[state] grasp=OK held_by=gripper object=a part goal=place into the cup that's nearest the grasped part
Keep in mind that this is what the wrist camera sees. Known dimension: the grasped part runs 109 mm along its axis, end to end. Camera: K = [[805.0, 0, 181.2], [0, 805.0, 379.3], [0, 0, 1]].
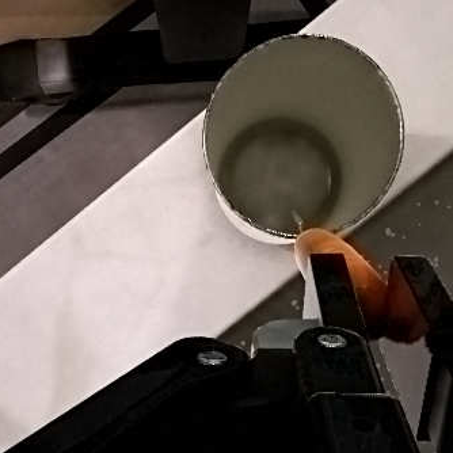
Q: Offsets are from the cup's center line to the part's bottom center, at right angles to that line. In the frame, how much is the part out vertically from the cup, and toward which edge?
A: 30.8 mm, toward the bottom edge

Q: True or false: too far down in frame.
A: True

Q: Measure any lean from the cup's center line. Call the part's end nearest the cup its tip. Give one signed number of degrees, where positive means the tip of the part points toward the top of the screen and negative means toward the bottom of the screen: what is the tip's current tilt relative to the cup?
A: 14

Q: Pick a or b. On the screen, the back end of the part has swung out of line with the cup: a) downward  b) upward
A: a

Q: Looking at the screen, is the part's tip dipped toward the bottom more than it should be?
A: No

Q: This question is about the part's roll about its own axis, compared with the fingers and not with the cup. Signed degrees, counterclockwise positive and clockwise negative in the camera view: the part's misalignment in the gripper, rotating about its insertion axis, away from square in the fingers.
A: 28°

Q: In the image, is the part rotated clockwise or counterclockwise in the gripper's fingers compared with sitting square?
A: counterclockwise
